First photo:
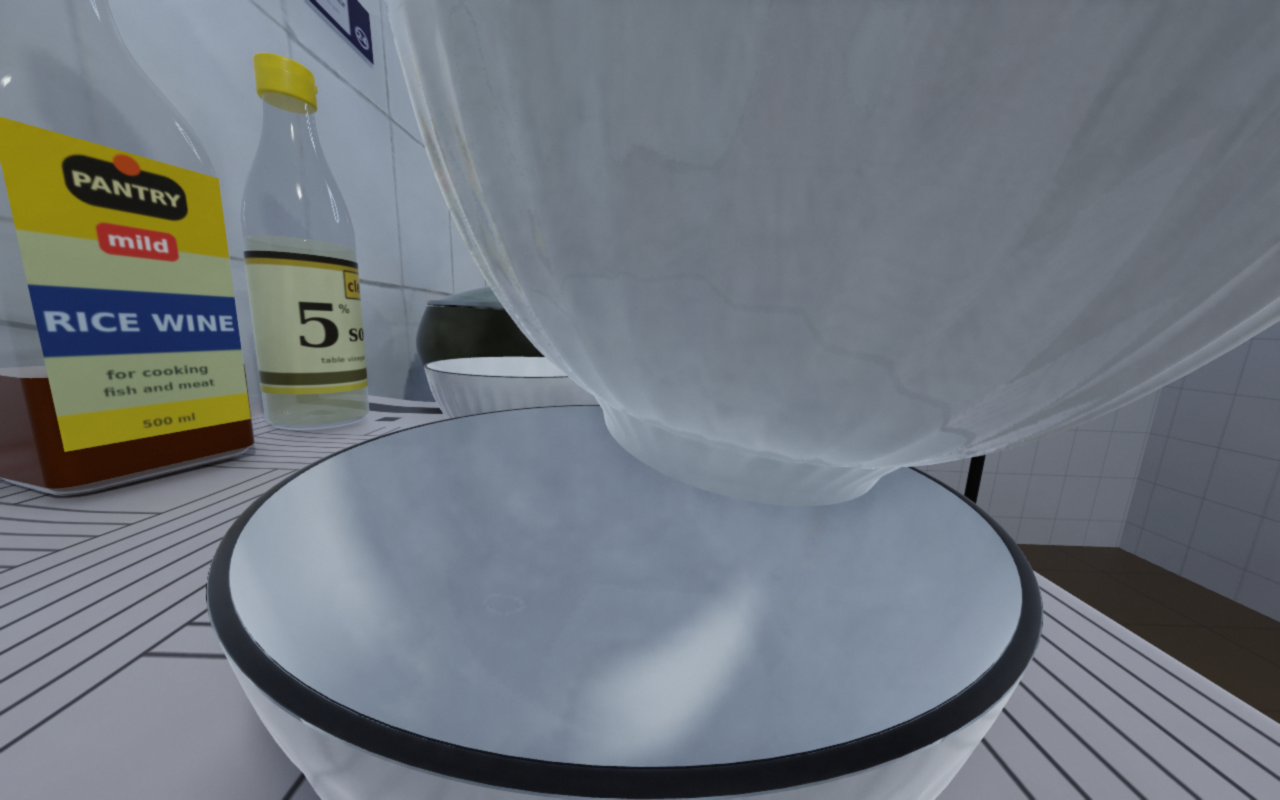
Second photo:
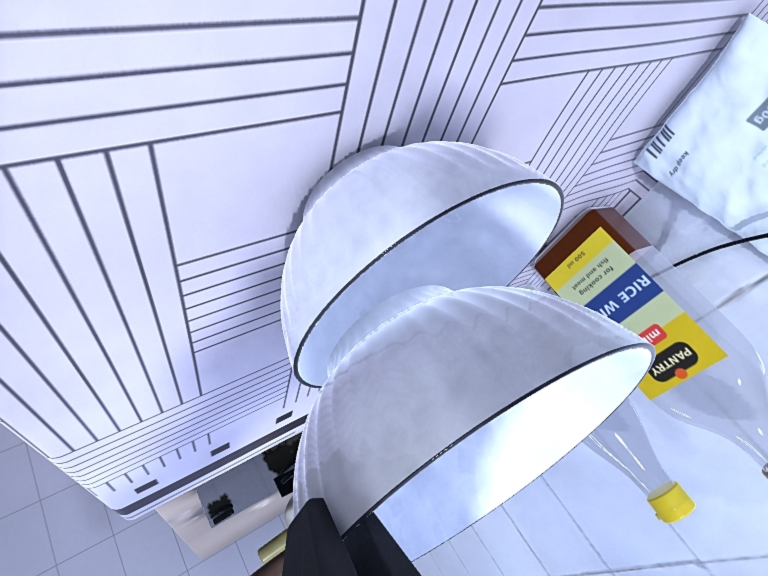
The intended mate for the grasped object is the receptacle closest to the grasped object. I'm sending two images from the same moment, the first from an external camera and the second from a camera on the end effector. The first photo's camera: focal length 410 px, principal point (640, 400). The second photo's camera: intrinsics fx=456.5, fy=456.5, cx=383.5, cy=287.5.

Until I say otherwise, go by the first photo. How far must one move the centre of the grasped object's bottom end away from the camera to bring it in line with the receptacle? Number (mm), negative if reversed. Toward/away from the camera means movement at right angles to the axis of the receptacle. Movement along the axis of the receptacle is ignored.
-8
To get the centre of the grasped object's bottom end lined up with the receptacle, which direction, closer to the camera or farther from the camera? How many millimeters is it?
closer, 8 mm
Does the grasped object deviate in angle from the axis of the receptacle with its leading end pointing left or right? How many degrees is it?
left, 6.2 degrees
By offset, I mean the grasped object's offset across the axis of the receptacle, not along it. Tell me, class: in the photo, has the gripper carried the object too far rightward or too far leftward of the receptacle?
It has carried it too far rightward.
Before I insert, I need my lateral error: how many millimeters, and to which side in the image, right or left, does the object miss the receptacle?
20 mm, right
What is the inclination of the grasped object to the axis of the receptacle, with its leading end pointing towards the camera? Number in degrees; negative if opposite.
-10.2
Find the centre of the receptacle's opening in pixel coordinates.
(633, 462)
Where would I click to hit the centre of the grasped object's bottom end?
(734, 426)
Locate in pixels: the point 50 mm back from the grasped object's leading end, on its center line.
(797, 151)
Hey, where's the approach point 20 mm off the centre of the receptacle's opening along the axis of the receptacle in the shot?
(637, 360)
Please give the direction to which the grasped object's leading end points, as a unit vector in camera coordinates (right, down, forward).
[-0.12, 0.92, 0.36]
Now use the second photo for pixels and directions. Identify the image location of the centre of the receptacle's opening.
(435, 299)
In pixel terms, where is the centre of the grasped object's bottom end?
(396, 341)
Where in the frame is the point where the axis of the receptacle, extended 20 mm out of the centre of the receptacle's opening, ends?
(466, 342)
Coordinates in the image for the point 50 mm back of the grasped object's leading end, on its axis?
(480, 465)
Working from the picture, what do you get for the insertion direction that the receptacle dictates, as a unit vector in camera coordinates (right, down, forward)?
[-0.52, -0.76, 0.38]
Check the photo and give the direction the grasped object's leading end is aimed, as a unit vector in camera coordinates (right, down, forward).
[-0.49, -0.67, 0.56]
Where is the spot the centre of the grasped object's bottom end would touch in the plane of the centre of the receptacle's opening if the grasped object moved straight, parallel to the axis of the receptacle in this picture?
(386, 327)
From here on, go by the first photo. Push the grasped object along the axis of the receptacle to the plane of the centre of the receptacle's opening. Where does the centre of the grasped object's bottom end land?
(731, 456)
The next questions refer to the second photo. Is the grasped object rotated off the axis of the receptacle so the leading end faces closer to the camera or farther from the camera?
farther
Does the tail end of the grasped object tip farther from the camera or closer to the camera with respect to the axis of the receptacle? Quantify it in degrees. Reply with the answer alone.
closer, 11.9 degrees
